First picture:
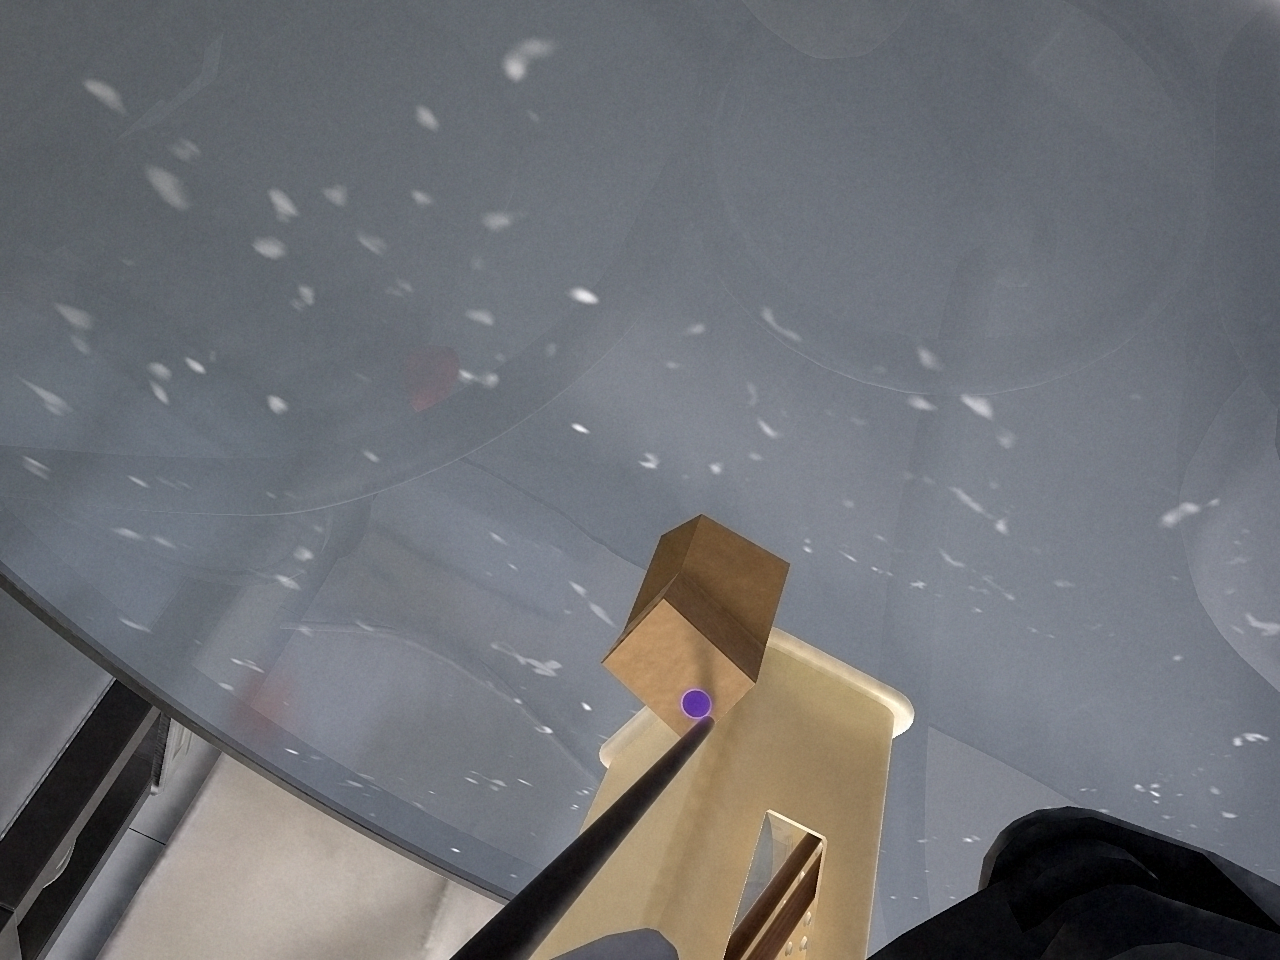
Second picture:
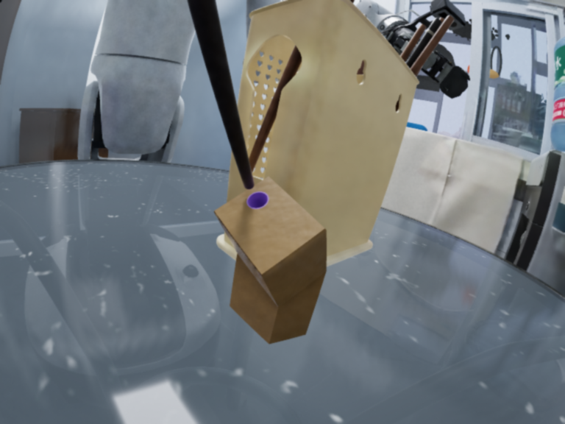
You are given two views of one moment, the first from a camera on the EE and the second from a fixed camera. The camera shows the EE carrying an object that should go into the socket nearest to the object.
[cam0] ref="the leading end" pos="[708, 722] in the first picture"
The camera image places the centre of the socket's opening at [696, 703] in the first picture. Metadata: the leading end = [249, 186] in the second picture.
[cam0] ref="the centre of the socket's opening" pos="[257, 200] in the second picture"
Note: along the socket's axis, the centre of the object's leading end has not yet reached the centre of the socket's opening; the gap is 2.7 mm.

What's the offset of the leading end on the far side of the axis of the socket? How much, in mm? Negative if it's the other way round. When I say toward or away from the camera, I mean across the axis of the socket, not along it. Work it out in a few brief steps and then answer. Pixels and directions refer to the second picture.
The second picture: leading end at [249, 186], socket at [257, 200]
The first picture: leading end at [708, 722], socket at [696, 703]
Let g be the gap along the axis, d the offset away from the second picture's camera, and s the offset to the right in the second picture
s ≈ -1.1 mm
In the second picture it looks 5.3 mm out along the axis: 0.67 g + 0.74 d + 0.01 s = 5.3
In the first picture it looks 4.3 mm across the axis (right is positive): 0.77 d - 0.64 s = 4.3
Solving: g = 2.8 mm, d = 4.7 mm
Answer: +4.7
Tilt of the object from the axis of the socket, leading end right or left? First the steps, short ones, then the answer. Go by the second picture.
Leading end at [249, 186]
50 mm back along its center line: [212, 44]
If it were straight, that would be at [202, 39]
The difference has a component of 8.0 px right
At about 4.66 px/mm, that's 8.0 / 4.66 = 1.7 mm
Its rear end leans asin(1.7 / 50) = 2° that way, so its leading end points left
Answer: left
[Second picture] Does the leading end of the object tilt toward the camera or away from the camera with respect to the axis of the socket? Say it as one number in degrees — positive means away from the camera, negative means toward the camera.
+8
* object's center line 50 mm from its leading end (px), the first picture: [652, 783]
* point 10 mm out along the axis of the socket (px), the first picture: [690, 718]
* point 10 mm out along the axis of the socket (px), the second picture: [250, 179]
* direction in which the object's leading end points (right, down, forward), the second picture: [0.06, 0.51, 0.86]
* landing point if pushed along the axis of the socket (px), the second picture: [251, 191]
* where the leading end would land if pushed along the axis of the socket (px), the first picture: [709, 718]
